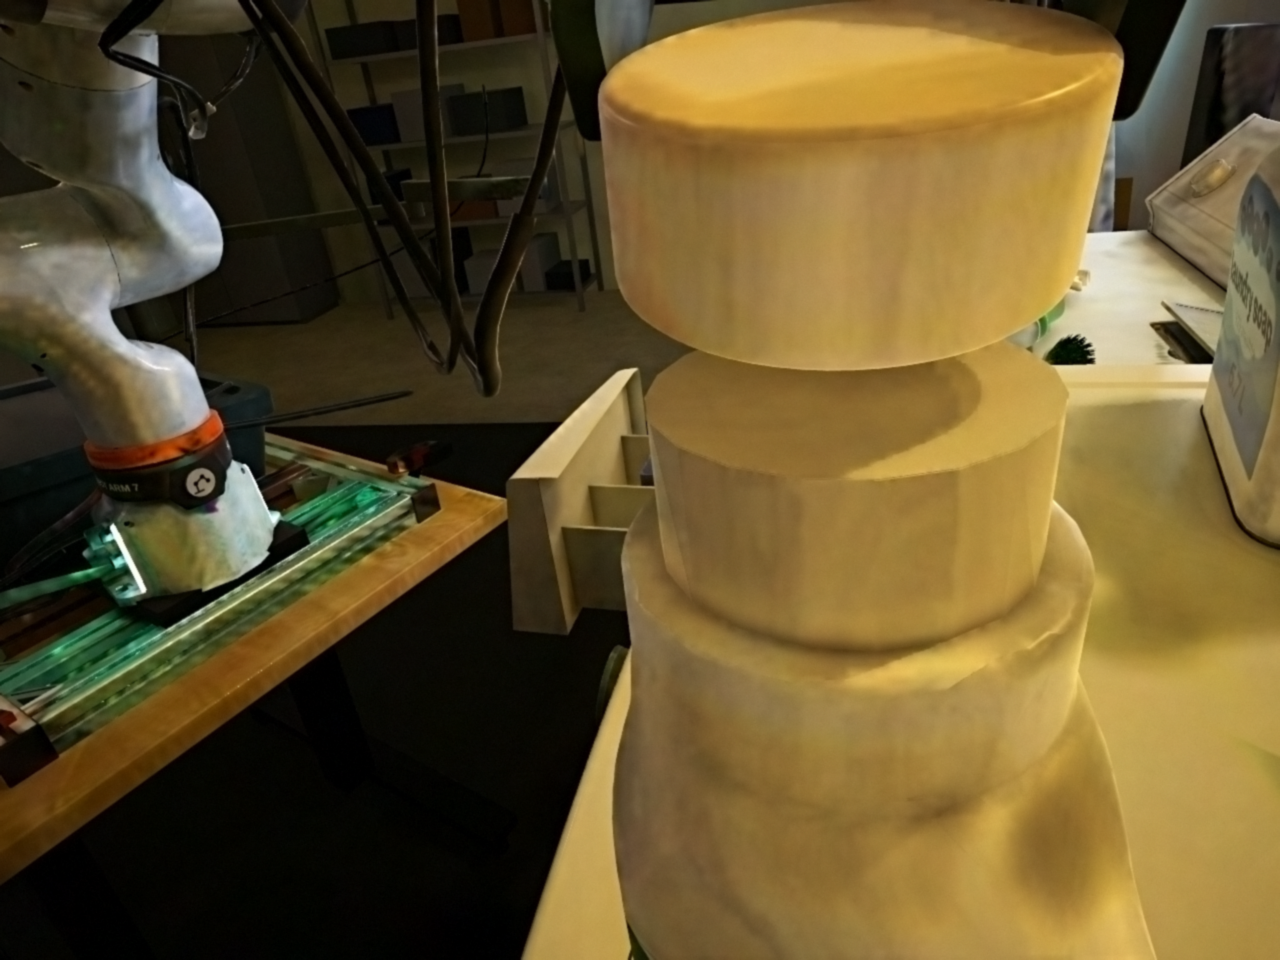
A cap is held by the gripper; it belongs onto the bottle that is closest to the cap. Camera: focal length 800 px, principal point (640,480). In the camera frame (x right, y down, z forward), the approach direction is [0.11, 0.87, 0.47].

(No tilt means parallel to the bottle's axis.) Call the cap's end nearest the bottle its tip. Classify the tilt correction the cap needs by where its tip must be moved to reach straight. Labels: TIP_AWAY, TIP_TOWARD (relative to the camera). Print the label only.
TIP_TOWARD
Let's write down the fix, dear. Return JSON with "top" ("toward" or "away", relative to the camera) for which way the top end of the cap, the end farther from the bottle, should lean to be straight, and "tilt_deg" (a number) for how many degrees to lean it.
{"top": "away", "tilt_deg": 11}
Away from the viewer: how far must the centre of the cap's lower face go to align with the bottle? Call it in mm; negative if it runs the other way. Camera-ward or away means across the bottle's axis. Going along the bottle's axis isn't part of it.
-11
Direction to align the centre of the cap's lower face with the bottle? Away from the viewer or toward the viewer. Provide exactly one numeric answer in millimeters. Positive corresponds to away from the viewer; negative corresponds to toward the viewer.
-11
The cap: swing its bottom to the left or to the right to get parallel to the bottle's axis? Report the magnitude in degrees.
Right, 2°
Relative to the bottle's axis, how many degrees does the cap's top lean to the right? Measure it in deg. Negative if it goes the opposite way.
2
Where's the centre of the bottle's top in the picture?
(844,382)
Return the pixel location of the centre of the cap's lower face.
(832,257)
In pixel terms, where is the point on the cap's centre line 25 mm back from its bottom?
(842,64)
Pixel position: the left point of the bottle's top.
(647,386)
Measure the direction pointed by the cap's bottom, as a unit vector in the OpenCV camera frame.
[0.11, 0.76, 0.64]
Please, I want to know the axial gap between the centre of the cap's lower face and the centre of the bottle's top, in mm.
14 mm
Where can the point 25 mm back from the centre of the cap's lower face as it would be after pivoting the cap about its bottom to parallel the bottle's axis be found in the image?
(833,59)
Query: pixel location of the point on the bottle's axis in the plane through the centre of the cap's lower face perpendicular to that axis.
(845,278)
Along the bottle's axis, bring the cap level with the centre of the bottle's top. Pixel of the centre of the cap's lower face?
(832,354)
